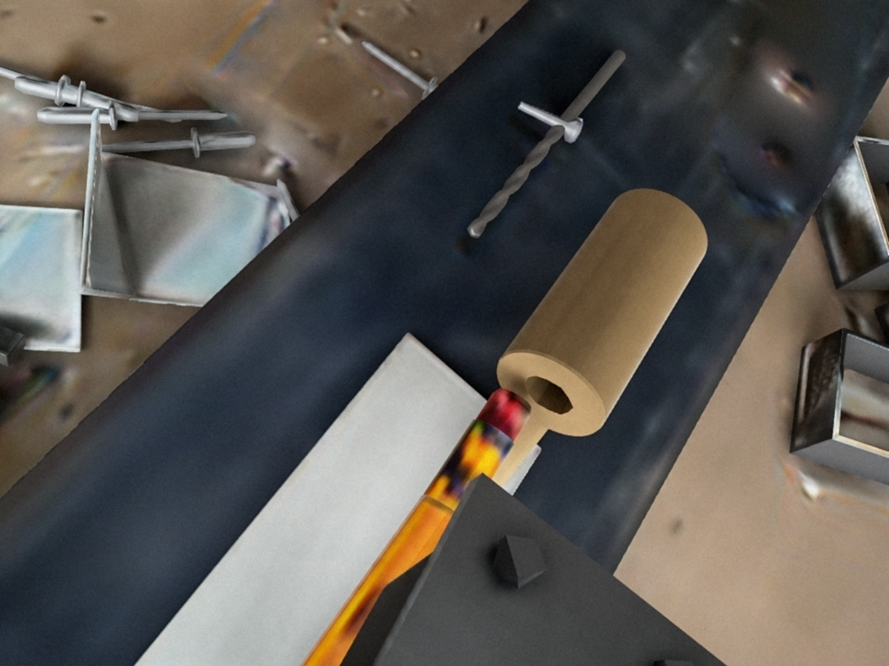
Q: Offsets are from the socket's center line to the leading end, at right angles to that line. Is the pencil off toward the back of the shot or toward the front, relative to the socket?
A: Toward the back
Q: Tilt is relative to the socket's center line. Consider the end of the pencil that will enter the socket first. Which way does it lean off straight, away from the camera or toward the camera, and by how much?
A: Toward the camera, 13°
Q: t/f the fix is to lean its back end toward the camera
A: true
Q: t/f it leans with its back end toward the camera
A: false
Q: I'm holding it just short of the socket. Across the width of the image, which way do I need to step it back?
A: To the right.
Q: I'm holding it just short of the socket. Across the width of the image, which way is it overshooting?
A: To the left.
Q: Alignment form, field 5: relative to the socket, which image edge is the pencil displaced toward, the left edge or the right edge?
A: Left edge
